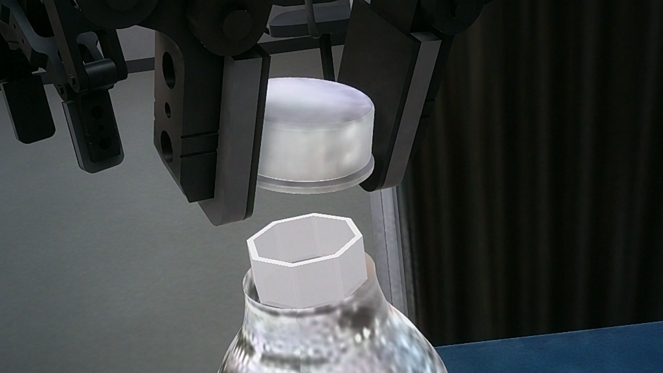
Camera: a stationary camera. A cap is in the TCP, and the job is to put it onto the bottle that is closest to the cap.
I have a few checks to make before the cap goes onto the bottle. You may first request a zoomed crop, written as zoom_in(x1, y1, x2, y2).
zoom_in(170, 60, 480, 370)
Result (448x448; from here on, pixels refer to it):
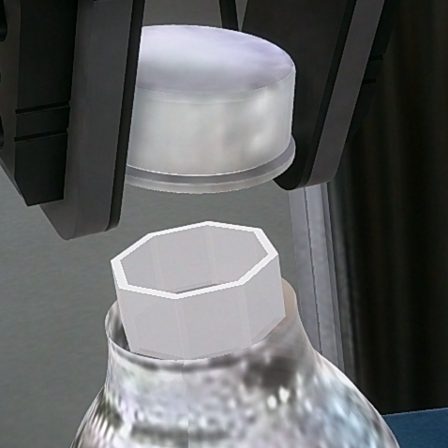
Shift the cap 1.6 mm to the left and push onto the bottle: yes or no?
No. Swing the cap's top 10 deg to the left and 5 deg further from the camera, pivoting on its bottom. Then make that move, and push it straight on.
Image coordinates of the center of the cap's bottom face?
[186, 146]
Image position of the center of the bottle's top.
[193, 256]
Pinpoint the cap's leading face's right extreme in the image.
[293, 147]
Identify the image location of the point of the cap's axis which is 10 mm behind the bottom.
[189, 81]
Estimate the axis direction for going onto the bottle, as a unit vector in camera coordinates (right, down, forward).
[0.13, 0.92, 0.37]
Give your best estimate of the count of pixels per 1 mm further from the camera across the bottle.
2.9
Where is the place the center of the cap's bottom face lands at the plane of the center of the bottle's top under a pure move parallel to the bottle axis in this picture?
[203, 253]
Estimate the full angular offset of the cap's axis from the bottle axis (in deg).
11
